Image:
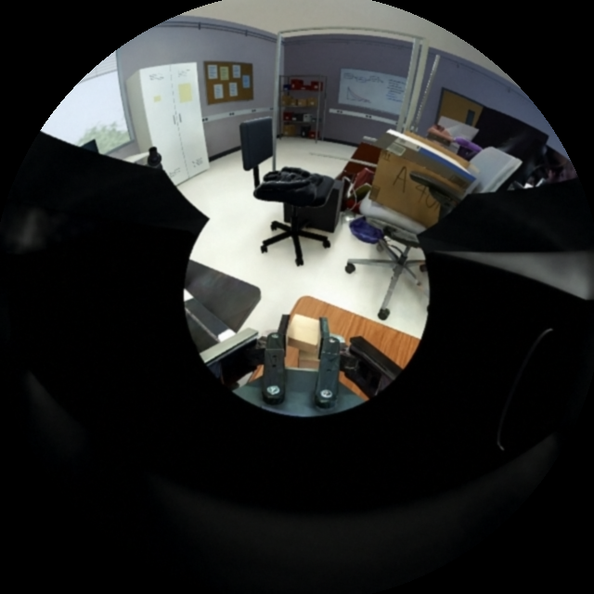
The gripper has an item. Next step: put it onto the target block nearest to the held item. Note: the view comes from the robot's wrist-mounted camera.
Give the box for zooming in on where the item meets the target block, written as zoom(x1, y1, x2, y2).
zoom(250, 300, 350, 400)
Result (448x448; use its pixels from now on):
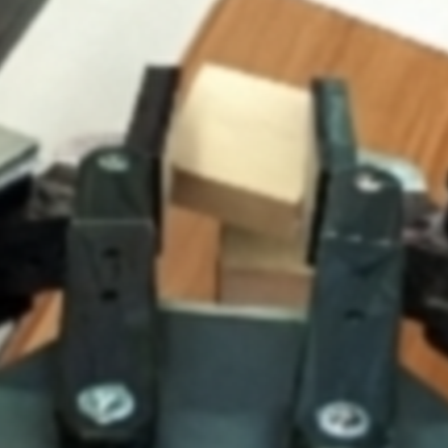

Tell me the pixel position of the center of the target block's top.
[288, 207]

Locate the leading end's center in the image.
[244, 170]

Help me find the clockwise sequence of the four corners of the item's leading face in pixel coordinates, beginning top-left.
[201, 103], [327, 138], [292, 243], [155, 202]

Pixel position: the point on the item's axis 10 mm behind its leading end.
[247, 141]

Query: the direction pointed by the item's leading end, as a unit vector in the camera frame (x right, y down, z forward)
[-0.03, 0.73, 0.68]

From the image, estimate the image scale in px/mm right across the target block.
4.5

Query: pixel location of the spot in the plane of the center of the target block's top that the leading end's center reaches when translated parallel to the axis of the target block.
[242, 188]

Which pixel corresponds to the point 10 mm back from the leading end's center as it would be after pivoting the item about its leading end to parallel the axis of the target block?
[246, 148]

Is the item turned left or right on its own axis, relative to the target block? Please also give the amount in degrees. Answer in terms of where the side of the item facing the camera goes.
left, 14°

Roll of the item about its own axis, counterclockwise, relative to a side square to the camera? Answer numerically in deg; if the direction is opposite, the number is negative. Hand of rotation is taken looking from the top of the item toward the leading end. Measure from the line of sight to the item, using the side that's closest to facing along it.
-13

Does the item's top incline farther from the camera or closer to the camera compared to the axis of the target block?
farther

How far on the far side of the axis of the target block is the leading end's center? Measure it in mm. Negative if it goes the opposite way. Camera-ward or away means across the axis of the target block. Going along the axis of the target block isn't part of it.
2.8

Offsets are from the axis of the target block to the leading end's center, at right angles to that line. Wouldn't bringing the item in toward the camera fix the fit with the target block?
Yes

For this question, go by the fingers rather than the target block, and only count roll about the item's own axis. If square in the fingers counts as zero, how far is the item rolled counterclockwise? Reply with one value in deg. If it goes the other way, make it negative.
-15
